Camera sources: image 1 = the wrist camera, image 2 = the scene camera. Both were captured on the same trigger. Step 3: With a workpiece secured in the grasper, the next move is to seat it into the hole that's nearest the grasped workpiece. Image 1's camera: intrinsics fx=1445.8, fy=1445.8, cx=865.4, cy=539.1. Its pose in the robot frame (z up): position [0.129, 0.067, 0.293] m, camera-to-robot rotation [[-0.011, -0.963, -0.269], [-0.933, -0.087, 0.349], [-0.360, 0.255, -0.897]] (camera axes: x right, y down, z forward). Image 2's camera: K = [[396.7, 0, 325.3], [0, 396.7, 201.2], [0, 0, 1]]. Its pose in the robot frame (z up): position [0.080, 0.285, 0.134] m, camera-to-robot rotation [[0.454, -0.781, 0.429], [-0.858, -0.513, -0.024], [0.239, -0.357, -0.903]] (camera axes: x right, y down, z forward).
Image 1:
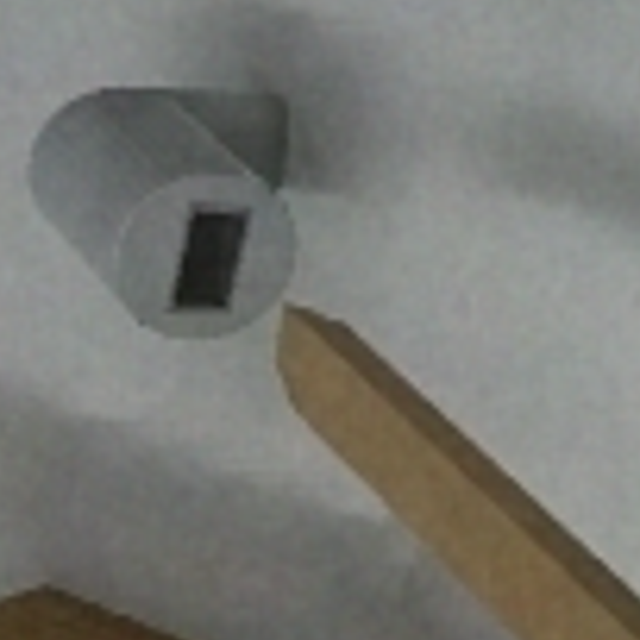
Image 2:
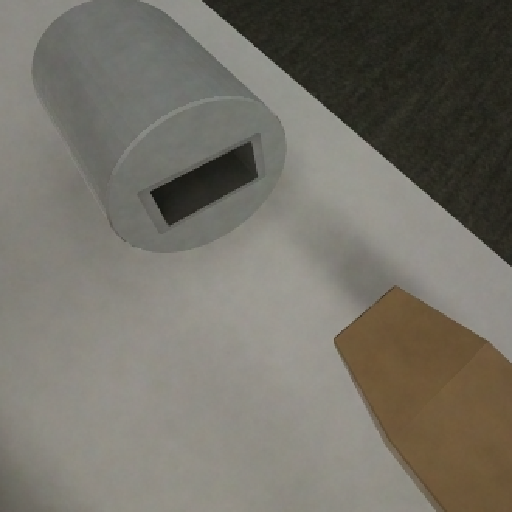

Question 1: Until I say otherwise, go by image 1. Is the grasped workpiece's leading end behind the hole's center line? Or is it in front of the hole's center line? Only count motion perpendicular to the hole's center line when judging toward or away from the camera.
in front
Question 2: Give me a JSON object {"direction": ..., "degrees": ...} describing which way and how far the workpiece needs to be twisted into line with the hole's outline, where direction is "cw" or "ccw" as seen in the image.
{"direction": "cw", "degrees": 5}
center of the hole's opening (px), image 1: (210, 259)
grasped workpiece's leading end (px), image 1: (284, 332)
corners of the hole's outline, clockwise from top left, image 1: (193, 209), (247, 215), (225, 307), (172, 304)
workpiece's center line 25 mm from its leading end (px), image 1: (350, 397)
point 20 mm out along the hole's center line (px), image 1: (254, 305)
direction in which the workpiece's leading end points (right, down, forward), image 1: [-0.68, -0.54, 0.49]
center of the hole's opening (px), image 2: (209, 183)
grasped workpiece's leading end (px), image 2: (364, 313)
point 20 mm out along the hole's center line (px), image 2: (265, 252)
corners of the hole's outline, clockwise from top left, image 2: (149, 191), (251, 140), (258, 177), (168, 226)
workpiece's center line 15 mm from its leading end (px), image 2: (442, 399)
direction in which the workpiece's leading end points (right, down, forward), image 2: [-0.63, -0.63, 0.45]
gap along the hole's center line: 40.5 mm
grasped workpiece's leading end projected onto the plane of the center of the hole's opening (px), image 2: (225, 155)
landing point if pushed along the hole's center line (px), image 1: (190, 237)
